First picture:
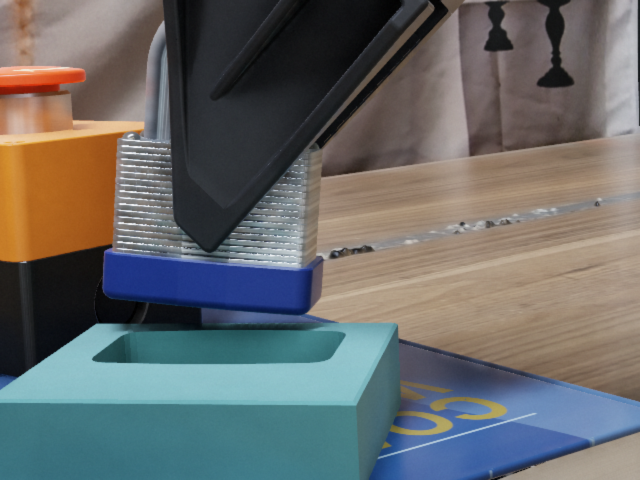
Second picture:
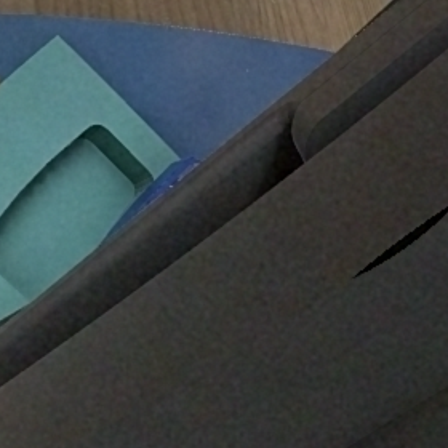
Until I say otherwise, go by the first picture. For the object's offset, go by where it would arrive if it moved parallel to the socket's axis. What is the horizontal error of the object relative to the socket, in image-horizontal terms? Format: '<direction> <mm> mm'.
left 1.1 mm
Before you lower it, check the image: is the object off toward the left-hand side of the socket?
Yes
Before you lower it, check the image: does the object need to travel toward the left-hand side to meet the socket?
No
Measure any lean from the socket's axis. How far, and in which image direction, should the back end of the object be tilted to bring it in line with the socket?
6.7° to the left
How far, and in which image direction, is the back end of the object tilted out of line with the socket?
6.7° to the right
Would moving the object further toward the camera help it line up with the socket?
Yes
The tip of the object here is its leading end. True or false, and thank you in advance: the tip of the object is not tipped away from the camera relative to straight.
True
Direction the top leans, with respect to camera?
Away from the camera.
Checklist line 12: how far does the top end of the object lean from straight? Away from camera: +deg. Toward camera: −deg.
1.8°
